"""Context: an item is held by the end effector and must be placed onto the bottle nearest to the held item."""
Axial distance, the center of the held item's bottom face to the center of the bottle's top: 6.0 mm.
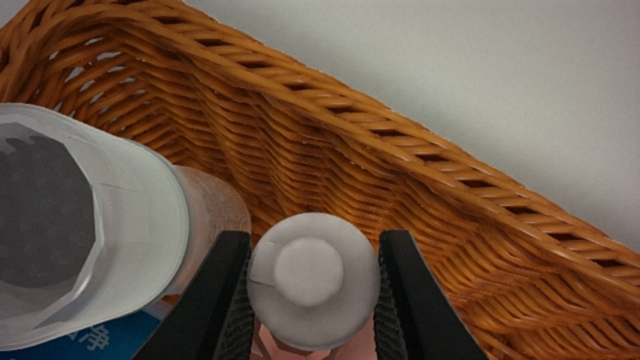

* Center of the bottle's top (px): [298, 330]
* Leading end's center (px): [315, 288]
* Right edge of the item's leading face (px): [375, 288]
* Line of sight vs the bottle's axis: 10°
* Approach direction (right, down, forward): [0.02, 0.09, 1.00]
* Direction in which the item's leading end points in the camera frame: [0.02, 0.34, 0.94]
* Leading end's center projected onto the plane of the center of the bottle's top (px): [316, 286]
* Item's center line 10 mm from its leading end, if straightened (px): [313, 293]
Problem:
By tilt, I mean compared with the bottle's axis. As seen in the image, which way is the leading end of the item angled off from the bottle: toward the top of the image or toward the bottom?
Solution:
bottom
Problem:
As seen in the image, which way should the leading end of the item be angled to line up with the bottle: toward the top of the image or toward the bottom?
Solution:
top
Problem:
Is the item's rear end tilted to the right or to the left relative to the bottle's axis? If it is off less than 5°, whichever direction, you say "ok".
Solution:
ok
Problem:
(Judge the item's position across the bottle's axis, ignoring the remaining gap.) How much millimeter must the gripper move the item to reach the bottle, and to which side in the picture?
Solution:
3.9 mm to the left
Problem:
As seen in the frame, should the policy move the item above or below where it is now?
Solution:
Below
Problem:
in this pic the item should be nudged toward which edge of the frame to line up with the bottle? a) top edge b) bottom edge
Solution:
b
